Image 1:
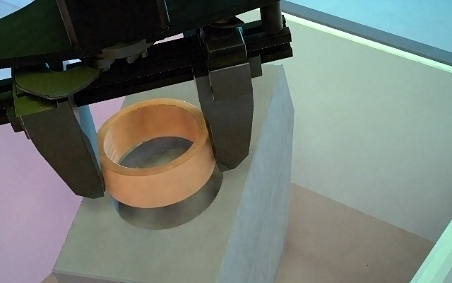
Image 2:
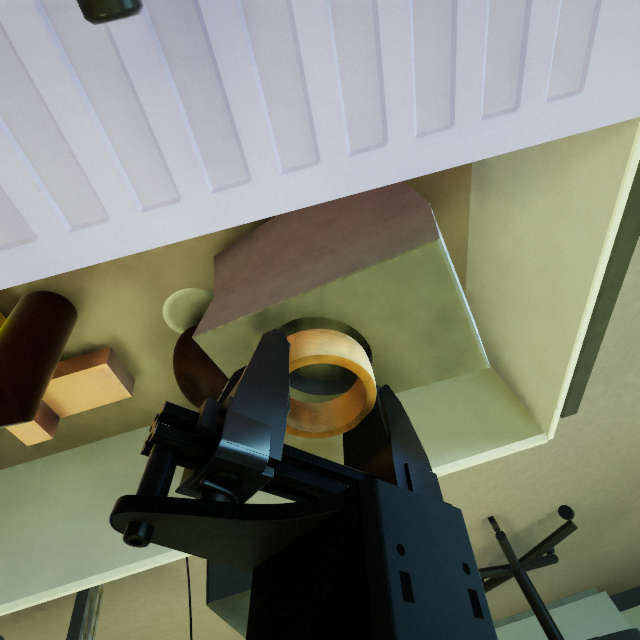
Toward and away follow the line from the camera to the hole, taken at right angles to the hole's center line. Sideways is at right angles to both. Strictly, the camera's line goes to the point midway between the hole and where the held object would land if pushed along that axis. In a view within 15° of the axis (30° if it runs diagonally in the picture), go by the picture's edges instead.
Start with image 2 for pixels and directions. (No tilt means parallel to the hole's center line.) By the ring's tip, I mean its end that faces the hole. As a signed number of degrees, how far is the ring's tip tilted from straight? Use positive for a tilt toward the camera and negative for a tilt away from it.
-5°

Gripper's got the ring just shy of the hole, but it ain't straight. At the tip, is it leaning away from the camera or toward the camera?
Away

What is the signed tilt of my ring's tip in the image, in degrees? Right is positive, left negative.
-10°

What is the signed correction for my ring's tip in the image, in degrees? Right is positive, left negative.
10°
